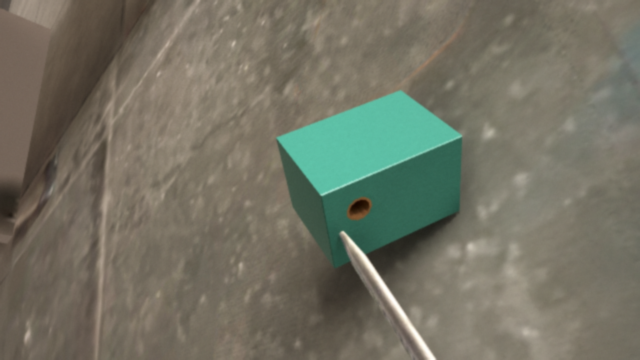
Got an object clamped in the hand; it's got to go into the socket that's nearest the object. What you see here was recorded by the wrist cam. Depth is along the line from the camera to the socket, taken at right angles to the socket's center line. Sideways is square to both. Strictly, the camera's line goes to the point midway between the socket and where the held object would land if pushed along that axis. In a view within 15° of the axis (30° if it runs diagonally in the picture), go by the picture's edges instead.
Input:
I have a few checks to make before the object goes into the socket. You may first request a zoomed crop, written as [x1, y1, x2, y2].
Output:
[290, 170, 410, 290]
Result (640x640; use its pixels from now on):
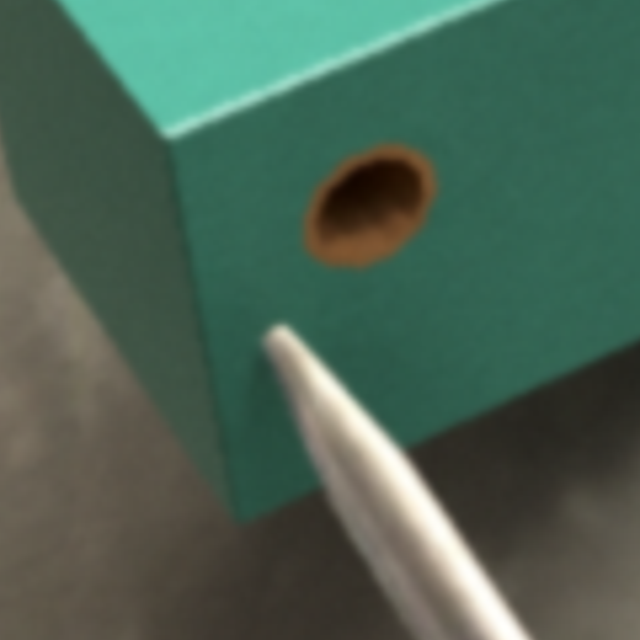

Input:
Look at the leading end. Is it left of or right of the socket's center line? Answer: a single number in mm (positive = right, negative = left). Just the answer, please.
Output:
-9.6

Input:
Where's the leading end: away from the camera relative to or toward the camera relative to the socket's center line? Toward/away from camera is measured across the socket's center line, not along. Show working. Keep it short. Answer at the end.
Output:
Leading end at (277, 339), socket at (370, 208)
Gap along the axis ≈ 0.7 mm
Pushed straight in, it lands at (272, 332)
Its miss has a component of 36.3 px away from the camera
Scale that way ≈ 10.88 px/mm
Offset = 36.3 / 10.88 = 3.3 mm
=> Away

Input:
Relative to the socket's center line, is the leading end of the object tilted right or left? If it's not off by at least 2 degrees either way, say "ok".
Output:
Right

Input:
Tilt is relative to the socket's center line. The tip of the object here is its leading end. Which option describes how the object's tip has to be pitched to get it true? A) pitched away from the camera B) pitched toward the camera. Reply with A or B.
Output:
B

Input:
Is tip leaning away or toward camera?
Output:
away

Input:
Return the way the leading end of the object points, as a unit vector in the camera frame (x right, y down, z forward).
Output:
[-0.36, -0.52, 0.78]

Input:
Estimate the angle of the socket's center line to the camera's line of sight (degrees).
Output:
48

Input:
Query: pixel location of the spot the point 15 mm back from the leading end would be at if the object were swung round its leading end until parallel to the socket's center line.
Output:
(394, 494)
